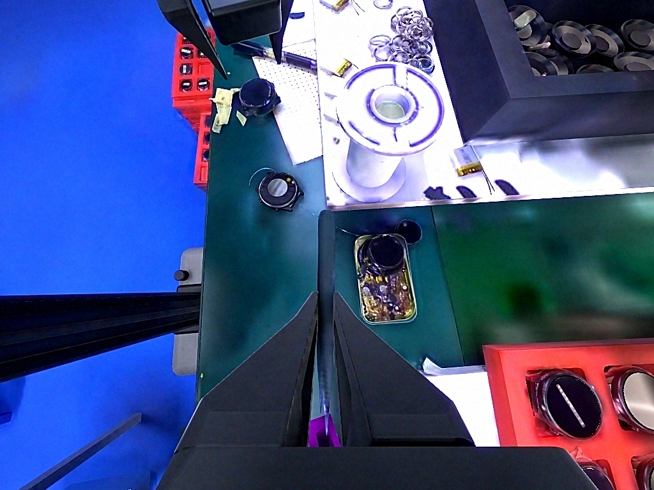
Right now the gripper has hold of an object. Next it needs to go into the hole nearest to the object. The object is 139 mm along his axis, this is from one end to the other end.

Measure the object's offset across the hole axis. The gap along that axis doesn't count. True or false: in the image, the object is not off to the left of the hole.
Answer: False
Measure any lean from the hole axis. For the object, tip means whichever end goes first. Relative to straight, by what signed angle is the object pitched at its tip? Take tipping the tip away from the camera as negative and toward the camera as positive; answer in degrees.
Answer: +6°
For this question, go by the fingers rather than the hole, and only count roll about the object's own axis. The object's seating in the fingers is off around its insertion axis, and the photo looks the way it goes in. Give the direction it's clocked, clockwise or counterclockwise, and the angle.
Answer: counterclockwise, 17°
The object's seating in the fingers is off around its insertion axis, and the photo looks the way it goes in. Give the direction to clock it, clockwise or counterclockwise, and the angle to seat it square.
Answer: clockwise, 17°
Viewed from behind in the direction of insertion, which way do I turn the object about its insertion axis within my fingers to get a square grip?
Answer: Clockwise
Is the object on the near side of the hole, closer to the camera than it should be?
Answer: No
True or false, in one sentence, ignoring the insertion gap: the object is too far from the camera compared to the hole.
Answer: True, it is too far from the camera.
